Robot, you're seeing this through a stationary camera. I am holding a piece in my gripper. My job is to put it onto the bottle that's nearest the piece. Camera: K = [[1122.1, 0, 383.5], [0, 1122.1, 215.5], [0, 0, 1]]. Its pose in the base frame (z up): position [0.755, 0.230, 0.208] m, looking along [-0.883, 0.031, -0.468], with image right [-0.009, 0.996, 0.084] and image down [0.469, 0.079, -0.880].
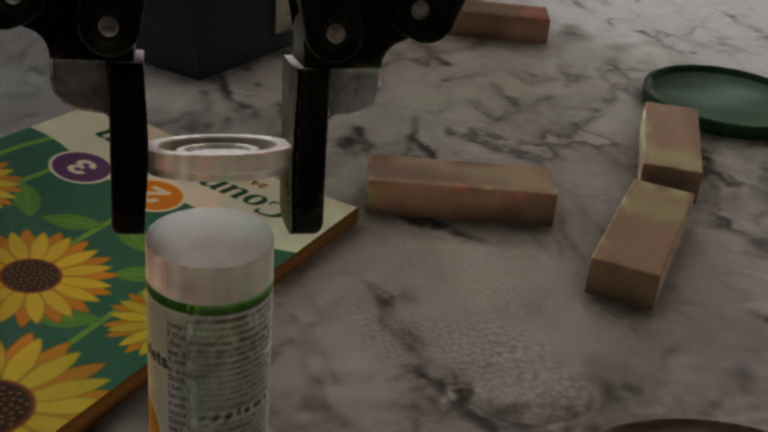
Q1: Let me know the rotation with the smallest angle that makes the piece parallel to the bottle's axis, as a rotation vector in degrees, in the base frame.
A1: [-4, 16, 0]
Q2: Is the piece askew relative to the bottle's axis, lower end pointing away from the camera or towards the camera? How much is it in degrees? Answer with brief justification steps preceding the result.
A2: If it were straight, the piece would be seen about 64° from end-on
It's seen about 80° from end-on
Its top leans 80 - 64 = 16° away from the camera, so its lower end points towards the camera
Answer: towards, 16°
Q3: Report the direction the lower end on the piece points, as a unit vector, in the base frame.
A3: [0.27, 0.07, -0.96]
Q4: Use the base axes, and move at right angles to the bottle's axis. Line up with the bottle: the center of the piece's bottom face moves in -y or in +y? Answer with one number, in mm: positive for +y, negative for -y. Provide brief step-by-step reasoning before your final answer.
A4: Move right ≈ -1.6 mm, along [-0.13, 0.99, 0.00]
Move away from the camera ≈ -2.5 mm, along [-0.99, -0.13, 0.00]
y: -1.6 × 0.99 + -2.5 × -0.13 = -1.3 mm
Answer: -1.3
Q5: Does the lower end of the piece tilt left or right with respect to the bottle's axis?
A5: right
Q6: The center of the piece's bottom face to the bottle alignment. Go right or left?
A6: left
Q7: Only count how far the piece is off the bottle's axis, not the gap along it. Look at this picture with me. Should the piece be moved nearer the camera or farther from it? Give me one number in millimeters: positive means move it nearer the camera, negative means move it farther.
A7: +2.5 mm
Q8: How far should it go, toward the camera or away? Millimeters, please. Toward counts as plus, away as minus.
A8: +2.5 mm
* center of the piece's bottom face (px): (218, 169)
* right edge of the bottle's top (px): (275, 236)
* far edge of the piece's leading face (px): (219, 158)
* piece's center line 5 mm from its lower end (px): (218, 147)
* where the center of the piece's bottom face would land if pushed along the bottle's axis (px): (217, 230)
